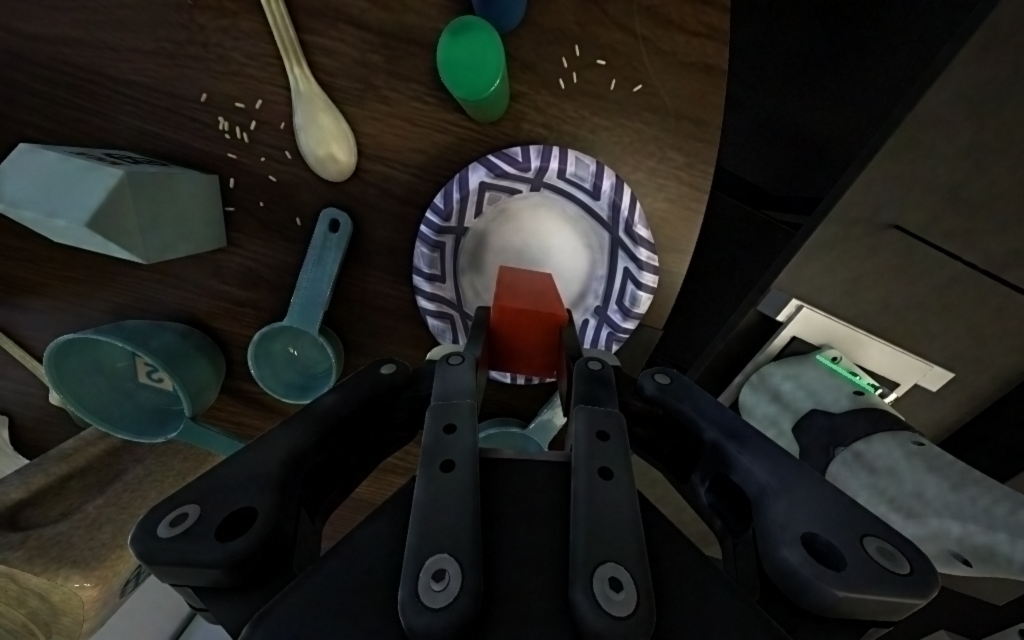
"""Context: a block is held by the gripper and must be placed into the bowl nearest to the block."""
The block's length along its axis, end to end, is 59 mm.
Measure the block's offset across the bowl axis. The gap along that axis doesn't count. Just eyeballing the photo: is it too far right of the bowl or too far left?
It's too far left.

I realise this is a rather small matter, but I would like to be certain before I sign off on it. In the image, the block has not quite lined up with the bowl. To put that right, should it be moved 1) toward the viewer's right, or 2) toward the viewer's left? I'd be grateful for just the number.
1

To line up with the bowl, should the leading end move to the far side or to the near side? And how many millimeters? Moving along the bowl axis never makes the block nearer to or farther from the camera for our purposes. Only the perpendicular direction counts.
0.5 mm to the far side

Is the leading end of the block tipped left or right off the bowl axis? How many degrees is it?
1° left

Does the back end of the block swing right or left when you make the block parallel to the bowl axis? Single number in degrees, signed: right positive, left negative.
-1

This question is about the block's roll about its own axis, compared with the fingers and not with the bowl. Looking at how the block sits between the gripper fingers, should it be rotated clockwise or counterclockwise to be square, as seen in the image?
Counterclockwise

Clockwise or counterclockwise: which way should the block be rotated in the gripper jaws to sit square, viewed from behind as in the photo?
Counterclockwise
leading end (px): (521, 293)
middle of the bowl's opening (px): (532, 283)
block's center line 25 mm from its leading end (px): (522, 310)
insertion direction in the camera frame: [0.03, -0.41, 0.91]
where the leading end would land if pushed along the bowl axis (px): (521, 283)
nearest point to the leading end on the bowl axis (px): (533, 294)
